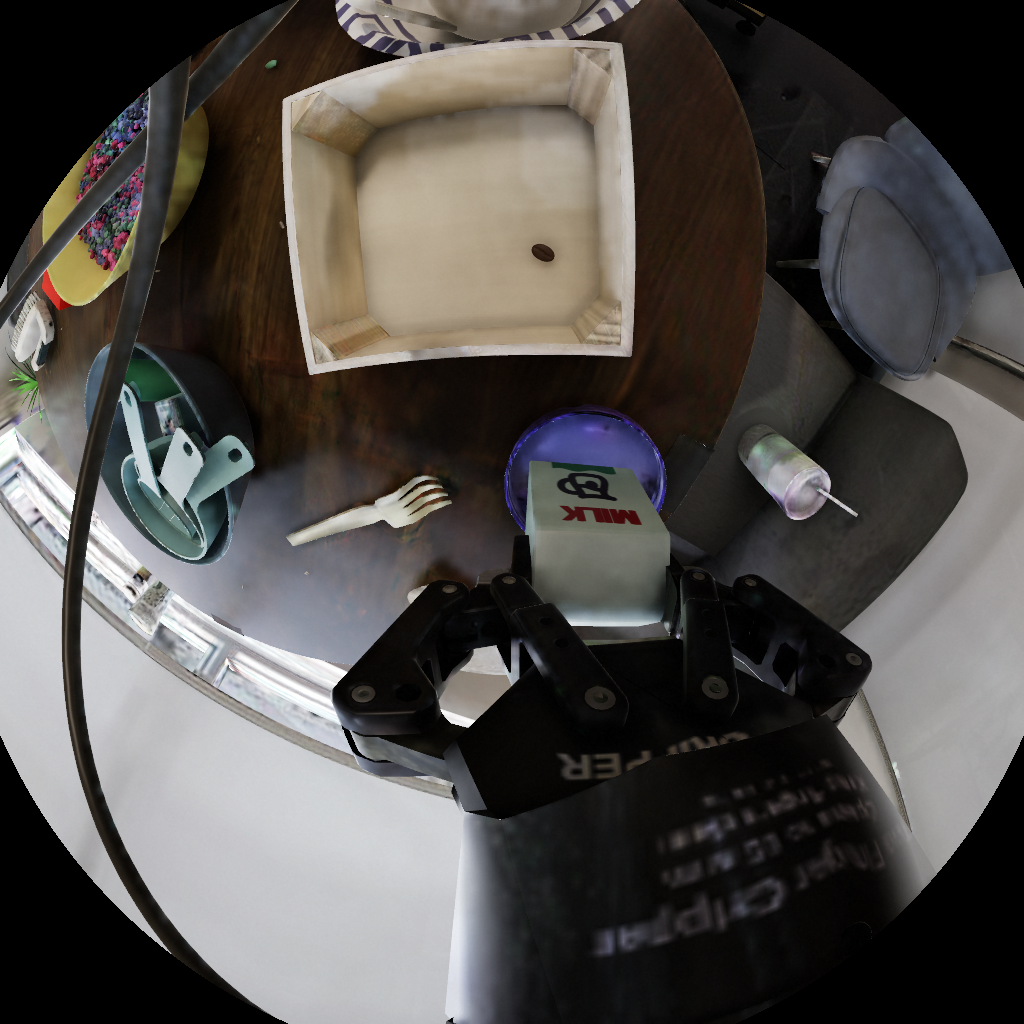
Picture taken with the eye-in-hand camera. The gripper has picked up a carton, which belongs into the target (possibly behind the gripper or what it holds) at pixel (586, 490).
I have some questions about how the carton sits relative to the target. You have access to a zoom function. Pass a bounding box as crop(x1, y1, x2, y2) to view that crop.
crop(360, 310, 760, 710)
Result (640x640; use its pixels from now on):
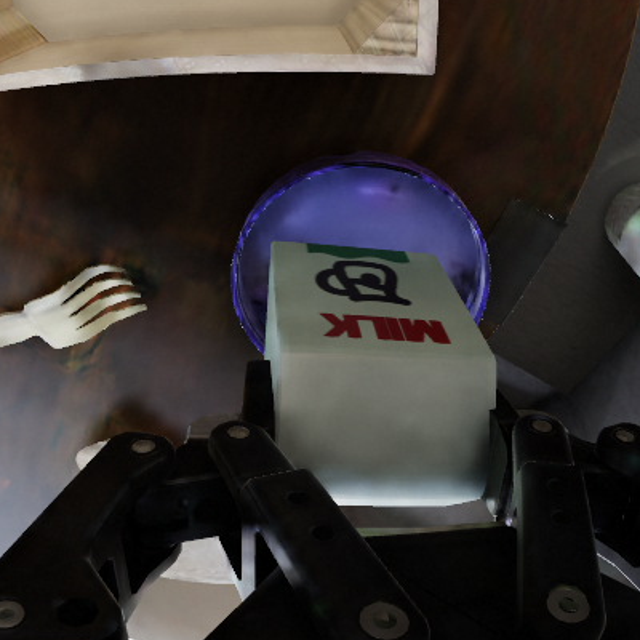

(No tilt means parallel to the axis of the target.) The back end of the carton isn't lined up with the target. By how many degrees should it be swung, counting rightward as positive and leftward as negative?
-4°

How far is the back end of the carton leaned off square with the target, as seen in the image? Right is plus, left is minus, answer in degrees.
4°

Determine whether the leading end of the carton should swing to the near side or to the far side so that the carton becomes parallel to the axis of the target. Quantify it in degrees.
Near side, 1°

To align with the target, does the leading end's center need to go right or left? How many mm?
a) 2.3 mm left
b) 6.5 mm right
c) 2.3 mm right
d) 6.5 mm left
b

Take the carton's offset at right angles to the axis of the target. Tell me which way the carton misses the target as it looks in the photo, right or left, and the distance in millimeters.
Left, 6.5 millimeters

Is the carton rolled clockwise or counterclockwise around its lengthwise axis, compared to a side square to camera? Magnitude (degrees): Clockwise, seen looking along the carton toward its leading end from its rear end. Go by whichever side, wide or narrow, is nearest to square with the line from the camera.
Clockwise, 19°

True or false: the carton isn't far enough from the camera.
True

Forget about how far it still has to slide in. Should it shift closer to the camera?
No

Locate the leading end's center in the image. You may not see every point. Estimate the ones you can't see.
[346, 317]

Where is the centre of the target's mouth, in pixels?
[362, 289]

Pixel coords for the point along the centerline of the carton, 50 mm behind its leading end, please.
[368, 422]

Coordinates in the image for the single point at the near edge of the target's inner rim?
[346, 167]

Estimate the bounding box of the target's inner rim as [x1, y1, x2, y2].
[236, 167, 486, 387]

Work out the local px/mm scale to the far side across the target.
2.4

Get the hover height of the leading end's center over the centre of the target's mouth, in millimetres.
25.7 mm

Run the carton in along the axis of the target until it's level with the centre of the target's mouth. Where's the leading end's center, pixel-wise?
[342, 276]
